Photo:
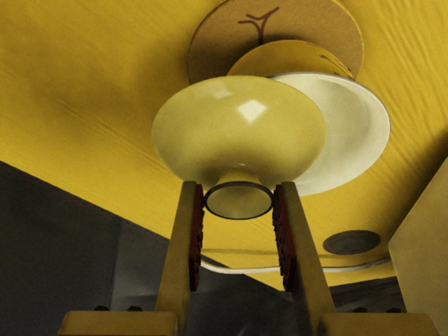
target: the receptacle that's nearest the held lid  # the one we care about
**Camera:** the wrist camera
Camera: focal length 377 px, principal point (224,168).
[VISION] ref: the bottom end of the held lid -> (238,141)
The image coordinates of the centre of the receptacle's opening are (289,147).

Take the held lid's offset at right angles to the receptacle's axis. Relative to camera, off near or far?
Near
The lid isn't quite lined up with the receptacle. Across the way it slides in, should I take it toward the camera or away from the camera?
away
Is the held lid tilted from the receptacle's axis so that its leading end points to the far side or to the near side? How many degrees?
0 deg
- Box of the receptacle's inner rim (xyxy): [199, 76, 385, 196]
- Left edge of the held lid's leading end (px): (155,147)
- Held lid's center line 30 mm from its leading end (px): (239,200)
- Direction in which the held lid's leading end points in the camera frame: [0.01, -0.81, 0.59]
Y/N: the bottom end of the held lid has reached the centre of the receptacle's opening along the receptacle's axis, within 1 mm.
No
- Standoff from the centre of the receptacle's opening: 7.3 mm
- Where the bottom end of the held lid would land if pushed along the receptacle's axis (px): (238,129)
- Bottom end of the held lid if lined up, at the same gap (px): (291,160)
